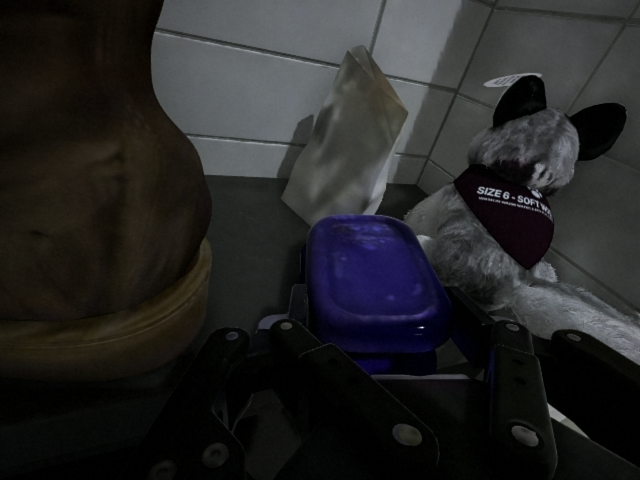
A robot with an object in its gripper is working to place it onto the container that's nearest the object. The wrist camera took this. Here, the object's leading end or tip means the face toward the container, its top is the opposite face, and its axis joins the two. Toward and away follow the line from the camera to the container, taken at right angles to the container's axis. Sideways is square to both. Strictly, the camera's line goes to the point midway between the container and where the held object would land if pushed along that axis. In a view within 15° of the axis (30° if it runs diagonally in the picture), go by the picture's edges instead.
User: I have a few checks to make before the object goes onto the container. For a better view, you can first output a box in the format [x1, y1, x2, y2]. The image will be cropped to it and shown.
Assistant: [170, 140, 500, 470]
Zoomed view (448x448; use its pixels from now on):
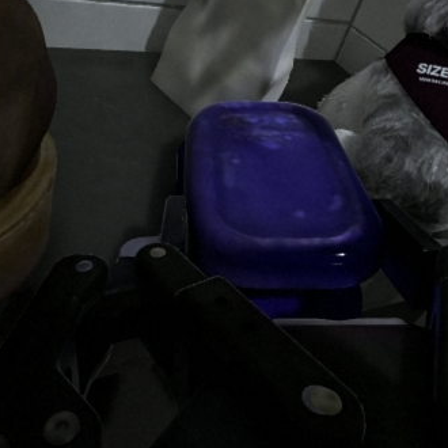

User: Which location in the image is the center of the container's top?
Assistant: [258, 211]

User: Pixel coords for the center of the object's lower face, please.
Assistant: [269, 179]

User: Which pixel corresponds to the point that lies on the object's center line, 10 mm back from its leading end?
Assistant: [271, 160]

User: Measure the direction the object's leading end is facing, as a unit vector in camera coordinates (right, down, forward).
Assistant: [-0.02, 0.84, 0.54]

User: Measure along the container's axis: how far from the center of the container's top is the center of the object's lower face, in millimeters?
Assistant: 14.8 mm

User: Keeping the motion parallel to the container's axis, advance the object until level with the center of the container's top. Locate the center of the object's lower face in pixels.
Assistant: [258, 203]

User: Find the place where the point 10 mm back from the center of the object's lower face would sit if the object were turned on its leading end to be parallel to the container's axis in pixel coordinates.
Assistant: [276, 161]

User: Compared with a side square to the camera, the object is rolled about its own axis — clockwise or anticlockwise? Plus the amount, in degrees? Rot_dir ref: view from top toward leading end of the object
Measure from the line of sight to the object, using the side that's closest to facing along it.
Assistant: 13° anticlockwise

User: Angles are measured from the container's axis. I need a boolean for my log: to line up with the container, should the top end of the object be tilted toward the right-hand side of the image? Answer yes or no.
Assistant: yes

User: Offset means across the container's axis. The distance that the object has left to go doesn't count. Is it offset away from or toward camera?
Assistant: Away

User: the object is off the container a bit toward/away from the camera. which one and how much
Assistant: away, 4.6 mm
